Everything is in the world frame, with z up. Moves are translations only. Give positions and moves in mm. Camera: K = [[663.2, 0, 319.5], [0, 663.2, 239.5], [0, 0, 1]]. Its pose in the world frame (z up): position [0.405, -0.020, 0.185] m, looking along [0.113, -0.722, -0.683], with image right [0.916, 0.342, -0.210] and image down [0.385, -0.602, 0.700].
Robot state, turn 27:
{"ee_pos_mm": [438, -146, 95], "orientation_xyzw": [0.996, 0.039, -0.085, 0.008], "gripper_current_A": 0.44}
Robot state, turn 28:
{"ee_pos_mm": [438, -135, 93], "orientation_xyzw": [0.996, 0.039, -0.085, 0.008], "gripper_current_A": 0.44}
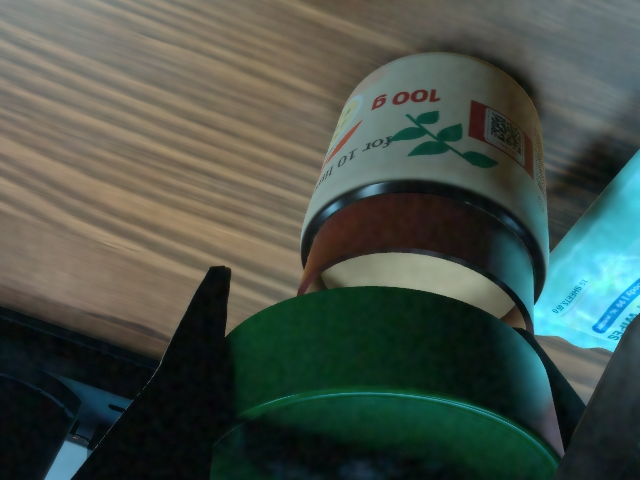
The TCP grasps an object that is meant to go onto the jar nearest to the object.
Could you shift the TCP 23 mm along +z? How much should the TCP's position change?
[0, 0, 23]
